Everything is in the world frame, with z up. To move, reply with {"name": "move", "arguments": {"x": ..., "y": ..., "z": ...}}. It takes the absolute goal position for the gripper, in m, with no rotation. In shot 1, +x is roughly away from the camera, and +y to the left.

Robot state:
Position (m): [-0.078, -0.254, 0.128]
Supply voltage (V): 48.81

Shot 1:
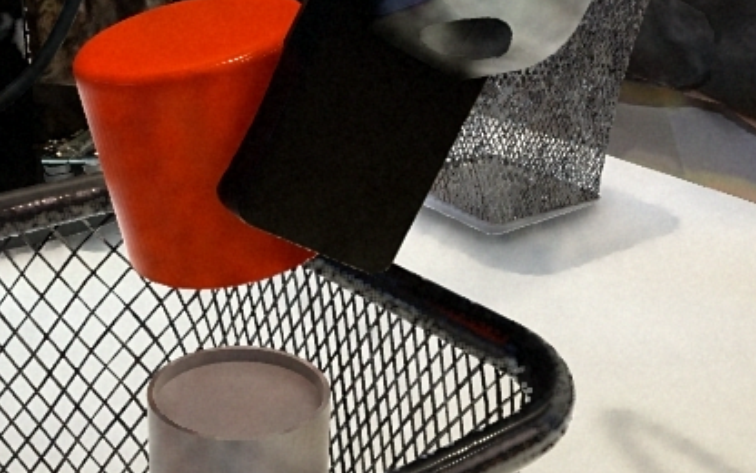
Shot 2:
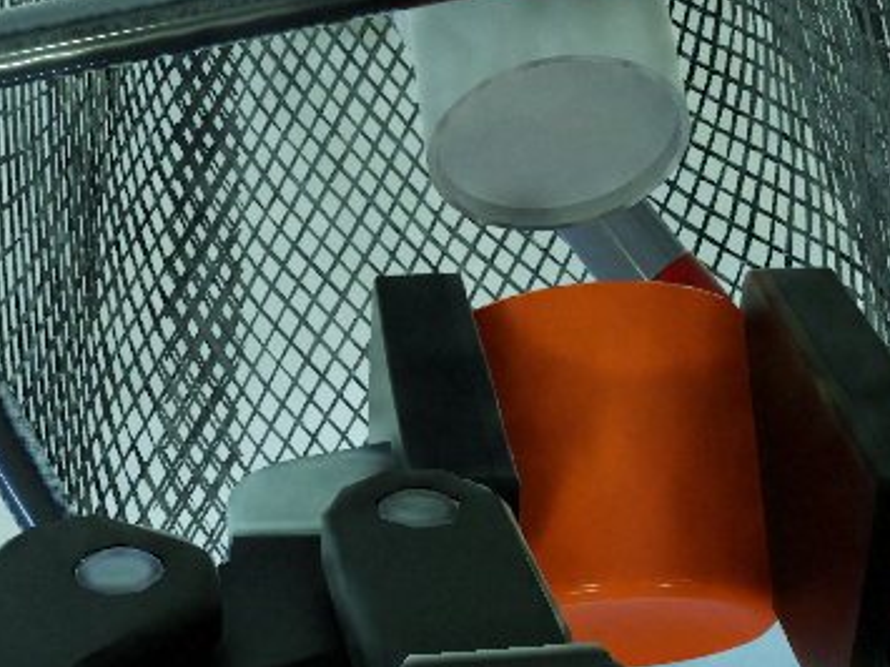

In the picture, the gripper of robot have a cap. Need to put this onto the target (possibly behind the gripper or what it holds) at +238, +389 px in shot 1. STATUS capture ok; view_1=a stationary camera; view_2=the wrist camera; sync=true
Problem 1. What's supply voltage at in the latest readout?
48.81 V
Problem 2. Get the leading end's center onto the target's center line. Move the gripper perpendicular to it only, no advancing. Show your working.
Now at [-0.078, -0.254, 0.128]
Move by [-0.001, 0.000, 0.000]
x: -0.078 - 0.001 = -0.079
y: -0.254 + 0.000 = -0.254
z: 0.128 + 0.000 = 0.128
Answer: {"name": "move", "arguments": {"x": -0.079, "y": -0.254, "z": 0.128}}
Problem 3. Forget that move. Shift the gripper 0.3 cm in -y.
{"name": "move", "arguments": {"x": -0.078, "y": -0.257, "z": 0.128}}
